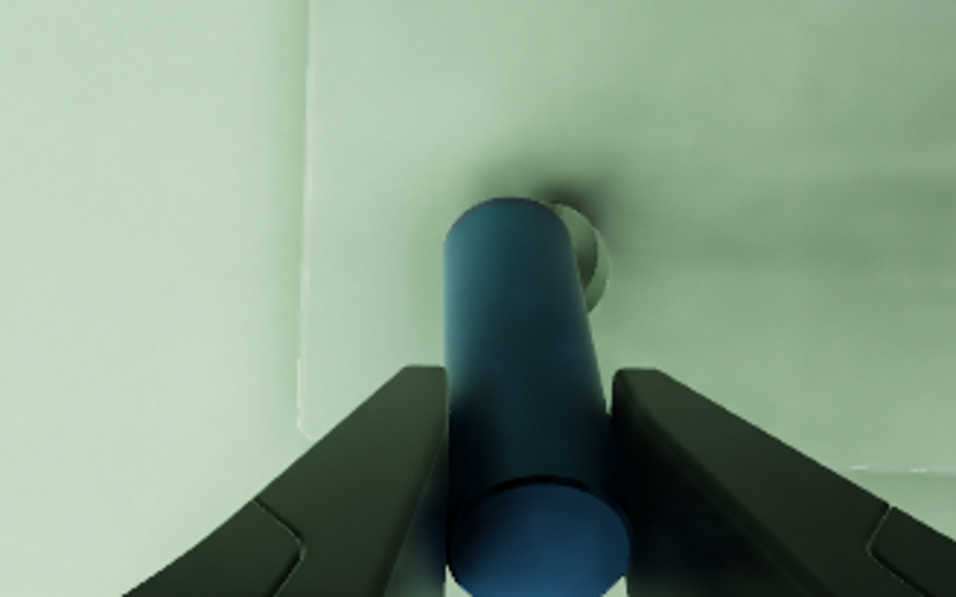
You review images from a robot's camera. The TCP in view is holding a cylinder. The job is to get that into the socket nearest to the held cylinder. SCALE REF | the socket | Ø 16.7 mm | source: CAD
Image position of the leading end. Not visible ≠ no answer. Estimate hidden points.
(508, 252)
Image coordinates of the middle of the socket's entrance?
(542, 267)
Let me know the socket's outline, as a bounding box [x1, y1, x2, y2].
[477, 201, 608, 331]
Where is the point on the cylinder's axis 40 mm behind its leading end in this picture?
(531, 474)
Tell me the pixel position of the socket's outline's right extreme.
(608, 267)
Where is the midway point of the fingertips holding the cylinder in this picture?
(513, 420)
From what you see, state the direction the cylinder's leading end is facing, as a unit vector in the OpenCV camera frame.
[-0.02, -0.45, 0.89]
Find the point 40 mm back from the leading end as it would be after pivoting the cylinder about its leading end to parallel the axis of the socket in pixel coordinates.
(513, 315)
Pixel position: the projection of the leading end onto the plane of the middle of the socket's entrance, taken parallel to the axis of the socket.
(507, 246)
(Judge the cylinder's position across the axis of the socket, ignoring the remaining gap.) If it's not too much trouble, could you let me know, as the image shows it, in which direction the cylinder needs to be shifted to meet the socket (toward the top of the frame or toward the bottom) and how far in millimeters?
Toward the bottom of the frame, 2.6 mm
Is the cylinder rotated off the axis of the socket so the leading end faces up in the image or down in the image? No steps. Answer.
Up
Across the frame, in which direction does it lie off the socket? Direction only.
left
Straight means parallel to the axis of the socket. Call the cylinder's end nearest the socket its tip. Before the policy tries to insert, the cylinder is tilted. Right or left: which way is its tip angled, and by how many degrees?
Left, 2 degrees
